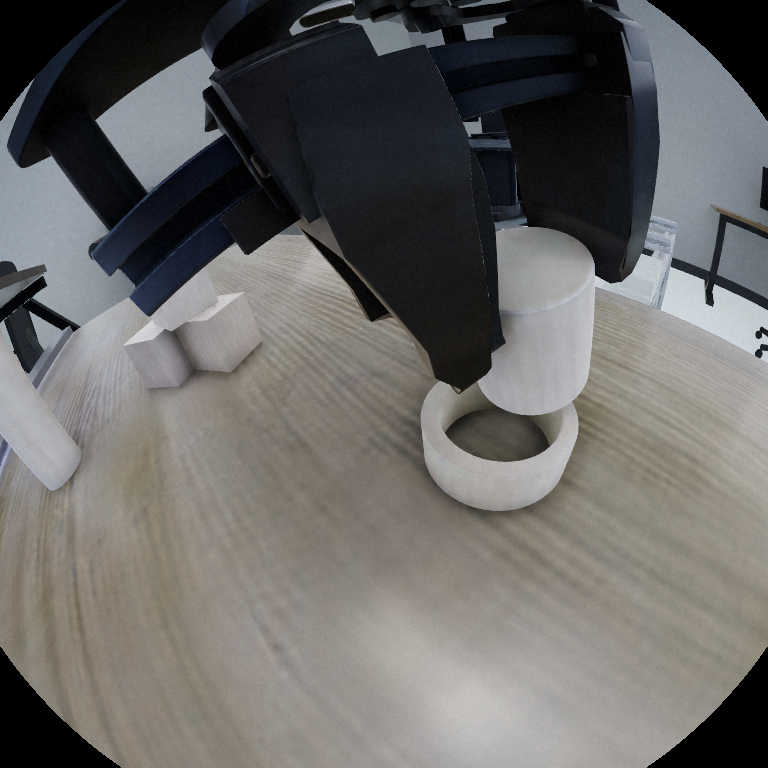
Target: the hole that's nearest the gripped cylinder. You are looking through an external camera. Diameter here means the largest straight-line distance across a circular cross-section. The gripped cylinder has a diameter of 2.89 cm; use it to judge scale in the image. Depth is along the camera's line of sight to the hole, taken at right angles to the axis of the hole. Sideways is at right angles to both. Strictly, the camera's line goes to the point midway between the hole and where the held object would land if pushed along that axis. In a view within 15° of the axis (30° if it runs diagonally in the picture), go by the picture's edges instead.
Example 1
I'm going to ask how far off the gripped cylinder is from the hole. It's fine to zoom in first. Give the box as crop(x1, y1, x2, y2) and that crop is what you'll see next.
crop(370, 240, 720, 590)
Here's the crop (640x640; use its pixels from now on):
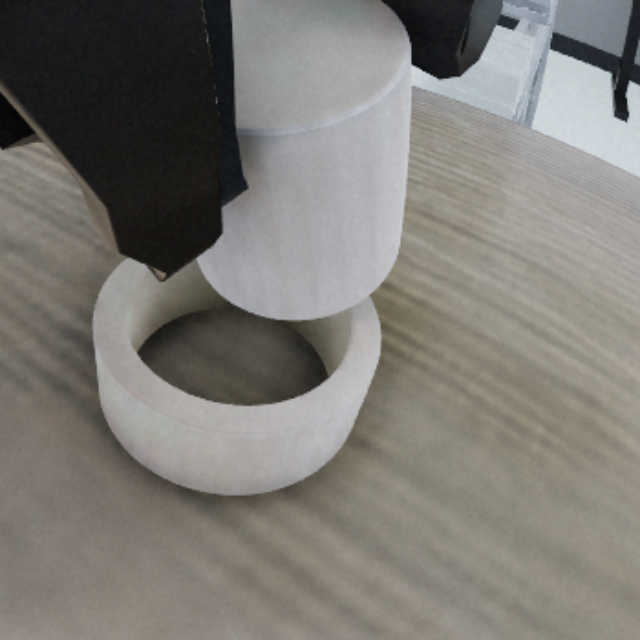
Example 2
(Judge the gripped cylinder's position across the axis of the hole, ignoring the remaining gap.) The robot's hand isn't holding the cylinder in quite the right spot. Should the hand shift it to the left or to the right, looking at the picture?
It should shift it to the left.
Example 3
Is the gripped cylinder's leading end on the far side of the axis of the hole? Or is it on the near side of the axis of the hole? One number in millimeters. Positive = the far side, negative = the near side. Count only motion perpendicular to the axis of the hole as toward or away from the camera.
7.3
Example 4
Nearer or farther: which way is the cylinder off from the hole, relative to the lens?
Farther
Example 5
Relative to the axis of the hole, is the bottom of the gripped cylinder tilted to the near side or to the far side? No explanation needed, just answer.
far side
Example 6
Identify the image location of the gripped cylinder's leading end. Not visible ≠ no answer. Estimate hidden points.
[296, 229]
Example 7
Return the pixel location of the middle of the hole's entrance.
[239, 310]
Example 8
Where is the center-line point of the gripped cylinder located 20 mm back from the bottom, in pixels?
[282, 114]
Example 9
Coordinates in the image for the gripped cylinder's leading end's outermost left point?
[196, 226]
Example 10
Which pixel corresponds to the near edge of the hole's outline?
[219, 401]
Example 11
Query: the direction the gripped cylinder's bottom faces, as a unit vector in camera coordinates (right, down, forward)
[0.40, 0.59, 0.70]
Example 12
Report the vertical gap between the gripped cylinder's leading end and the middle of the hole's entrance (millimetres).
9.6
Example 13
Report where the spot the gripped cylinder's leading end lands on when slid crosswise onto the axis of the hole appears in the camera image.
[246, 255]
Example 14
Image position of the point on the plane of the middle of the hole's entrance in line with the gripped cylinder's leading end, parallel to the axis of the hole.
[287, 283]
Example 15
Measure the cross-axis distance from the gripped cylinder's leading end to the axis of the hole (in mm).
9.6
